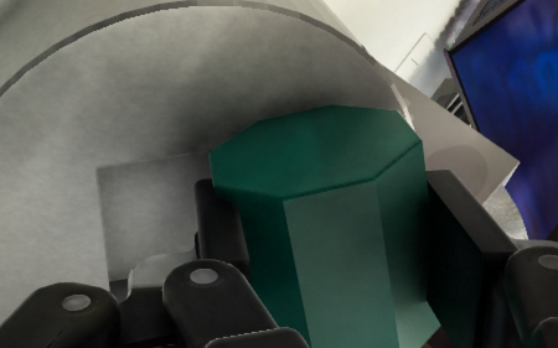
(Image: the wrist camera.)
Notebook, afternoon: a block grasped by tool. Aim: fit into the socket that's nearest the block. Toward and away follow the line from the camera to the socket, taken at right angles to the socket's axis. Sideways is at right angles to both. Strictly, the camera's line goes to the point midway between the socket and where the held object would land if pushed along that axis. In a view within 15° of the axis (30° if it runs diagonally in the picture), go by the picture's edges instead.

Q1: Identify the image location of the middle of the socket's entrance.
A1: (188, 230)

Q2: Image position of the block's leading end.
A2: (309, 196)

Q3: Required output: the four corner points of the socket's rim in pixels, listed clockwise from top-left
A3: (95, 166), (273, 140), (269, 285), (112, 311)

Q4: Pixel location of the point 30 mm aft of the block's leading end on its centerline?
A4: (336, 265)

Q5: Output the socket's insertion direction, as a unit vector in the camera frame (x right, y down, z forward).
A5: [-0.19, -0.56, 0.80]

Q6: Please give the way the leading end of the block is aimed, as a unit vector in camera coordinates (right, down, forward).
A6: [-0.02, -0.42, 0.91]

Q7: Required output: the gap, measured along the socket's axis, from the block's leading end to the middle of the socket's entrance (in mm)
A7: 6 mm

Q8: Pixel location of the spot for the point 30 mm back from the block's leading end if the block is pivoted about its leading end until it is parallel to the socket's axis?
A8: (360, 287)

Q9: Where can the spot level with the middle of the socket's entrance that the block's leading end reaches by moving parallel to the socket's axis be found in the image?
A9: (299, 180)

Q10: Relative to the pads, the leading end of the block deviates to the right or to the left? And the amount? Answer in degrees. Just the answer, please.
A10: 0 deg

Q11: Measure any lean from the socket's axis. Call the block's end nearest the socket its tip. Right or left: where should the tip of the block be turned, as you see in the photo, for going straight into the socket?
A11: left

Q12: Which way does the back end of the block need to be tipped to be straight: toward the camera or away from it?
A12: The back end needs to be tipped away from the camera.

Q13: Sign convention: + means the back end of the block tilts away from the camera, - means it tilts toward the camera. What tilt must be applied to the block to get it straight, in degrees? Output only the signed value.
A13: +13

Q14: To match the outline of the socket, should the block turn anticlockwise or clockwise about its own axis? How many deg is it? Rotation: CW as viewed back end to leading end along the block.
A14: clockwise, 9 deg

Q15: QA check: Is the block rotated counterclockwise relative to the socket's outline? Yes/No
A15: Yes

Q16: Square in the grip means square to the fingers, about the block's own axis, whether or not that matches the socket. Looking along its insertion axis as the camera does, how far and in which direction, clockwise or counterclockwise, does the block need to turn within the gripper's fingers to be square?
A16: It needs to turn 11° clockwise in the fingers.

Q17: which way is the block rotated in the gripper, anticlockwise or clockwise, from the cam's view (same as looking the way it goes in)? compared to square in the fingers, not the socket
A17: anticlockwise
